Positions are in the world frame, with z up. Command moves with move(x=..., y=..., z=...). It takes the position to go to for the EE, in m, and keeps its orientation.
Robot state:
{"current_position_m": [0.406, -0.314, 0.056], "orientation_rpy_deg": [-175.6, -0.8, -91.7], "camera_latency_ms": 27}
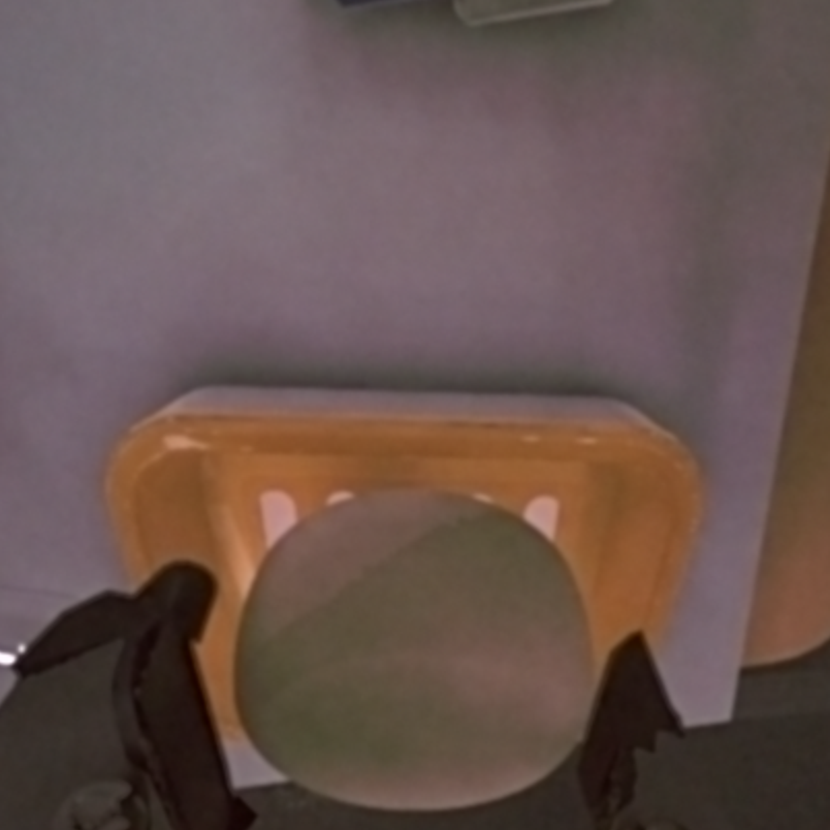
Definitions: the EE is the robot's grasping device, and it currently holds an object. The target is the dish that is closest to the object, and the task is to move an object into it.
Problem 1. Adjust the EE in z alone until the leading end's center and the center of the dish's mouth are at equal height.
move(x=0.406, y=-0.314, z=0.040)

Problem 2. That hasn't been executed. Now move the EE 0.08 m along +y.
move(x=0.406, y=-0.234, z=0.056)

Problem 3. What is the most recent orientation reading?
[-175.6, -0.8, -91.7]
